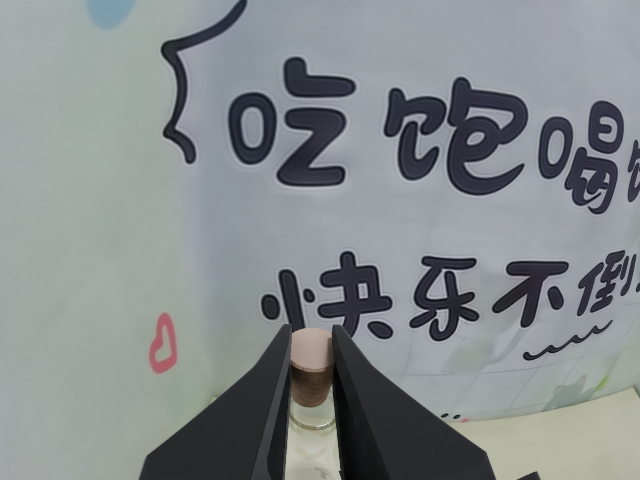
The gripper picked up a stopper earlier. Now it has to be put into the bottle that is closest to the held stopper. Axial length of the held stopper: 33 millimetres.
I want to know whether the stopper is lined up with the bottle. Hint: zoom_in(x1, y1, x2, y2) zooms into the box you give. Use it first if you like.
zoom_in(240, 310, 360, 430)
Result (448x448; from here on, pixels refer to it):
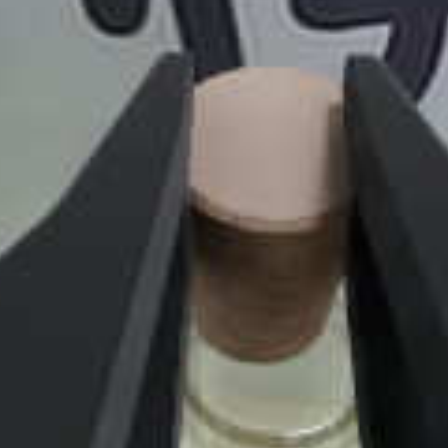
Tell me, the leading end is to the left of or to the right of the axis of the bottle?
left
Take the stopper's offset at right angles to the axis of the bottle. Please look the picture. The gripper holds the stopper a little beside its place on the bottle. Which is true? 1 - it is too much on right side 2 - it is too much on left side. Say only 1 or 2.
2
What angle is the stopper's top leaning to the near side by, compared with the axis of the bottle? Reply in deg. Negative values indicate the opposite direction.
1.3
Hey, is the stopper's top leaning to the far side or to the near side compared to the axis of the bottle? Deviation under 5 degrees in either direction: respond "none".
none
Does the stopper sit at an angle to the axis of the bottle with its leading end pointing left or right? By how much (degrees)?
1.2 degrees left
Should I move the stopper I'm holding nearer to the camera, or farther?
I should move it farther.
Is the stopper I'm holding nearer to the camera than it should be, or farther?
It's nearer than it should be.
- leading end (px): (258,310)
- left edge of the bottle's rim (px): (194,350)
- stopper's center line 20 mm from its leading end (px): (267,216)
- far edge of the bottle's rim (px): (281,292)
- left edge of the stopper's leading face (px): (189,304)
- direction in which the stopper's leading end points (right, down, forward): [-0.07, 0.89, 0.45]
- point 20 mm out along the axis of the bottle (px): (284,273)
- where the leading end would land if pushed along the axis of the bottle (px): (255,364)
